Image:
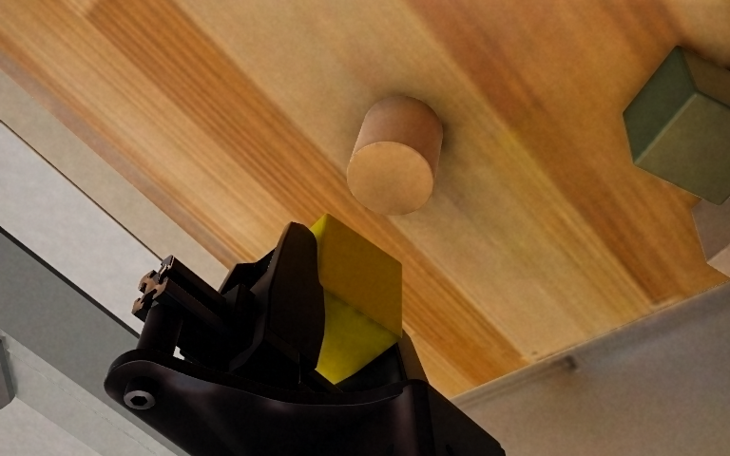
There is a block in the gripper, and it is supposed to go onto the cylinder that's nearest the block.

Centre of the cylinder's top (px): [389, 180]
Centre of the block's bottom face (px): [333, 266]
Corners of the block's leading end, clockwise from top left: [263, 270], [327, 209], [404, 262], [338, 316]
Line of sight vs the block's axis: 42°
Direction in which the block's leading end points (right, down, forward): [0.04, -0.62, 0.78]
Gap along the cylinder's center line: 35.2 mm
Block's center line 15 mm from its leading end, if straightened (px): [321, 303]

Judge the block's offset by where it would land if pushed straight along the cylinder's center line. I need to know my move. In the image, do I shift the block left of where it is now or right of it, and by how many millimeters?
Right of it, 9.1 mm

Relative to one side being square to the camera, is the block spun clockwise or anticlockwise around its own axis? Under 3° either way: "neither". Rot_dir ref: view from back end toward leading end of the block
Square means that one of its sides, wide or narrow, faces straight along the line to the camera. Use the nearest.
Clockwise

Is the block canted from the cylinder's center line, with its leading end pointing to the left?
Yes

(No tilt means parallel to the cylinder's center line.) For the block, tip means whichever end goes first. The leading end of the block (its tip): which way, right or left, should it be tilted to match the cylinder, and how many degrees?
Right, 7°

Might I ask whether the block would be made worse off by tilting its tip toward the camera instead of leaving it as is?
No

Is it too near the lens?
No

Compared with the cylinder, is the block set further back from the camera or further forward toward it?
Further back

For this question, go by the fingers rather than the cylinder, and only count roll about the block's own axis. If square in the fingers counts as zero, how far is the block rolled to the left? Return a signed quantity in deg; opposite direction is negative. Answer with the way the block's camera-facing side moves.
+10
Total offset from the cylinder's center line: 12.8 mm
